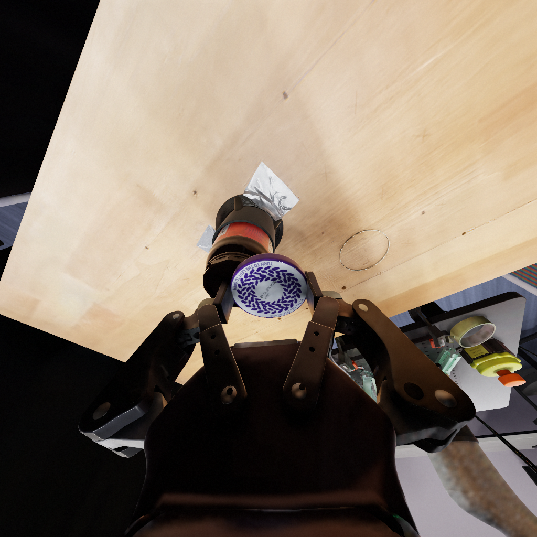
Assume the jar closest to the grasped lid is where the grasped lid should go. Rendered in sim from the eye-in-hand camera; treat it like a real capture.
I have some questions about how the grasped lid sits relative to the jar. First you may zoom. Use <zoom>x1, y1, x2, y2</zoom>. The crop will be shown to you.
<zoom>150, 140, 370, 360</zoom>
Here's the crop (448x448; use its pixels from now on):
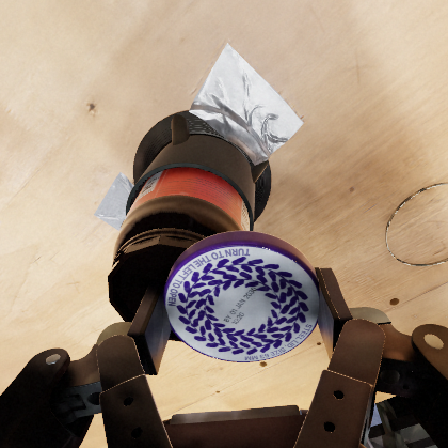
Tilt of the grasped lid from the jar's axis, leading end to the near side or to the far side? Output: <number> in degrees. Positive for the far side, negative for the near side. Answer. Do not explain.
1
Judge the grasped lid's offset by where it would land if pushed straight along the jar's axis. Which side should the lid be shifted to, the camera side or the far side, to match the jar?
The far side, 11.8 mm.
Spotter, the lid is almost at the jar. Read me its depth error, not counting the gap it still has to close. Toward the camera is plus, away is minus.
+11.8 mm
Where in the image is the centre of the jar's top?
(172, 298)
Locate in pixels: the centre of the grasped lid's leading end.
(242, 295)
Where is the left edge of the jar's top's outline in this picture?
(106, 289)
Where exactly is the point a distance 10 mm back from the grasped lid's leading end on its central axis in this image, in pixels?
(242, 311)
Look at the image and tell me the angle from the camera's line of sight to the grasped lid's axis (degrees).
40
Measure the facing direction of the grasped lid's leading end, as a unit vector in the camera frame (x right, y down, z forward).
[0.01, -0.57, 0.82]
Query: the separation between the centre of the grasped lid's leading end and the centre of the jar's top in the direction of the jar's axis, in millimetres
4.9
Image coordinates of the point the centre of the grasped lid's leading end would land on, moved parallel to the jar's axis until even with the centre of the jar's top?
(242, 288)
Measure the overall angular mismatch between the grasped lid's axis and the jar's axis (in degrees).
1
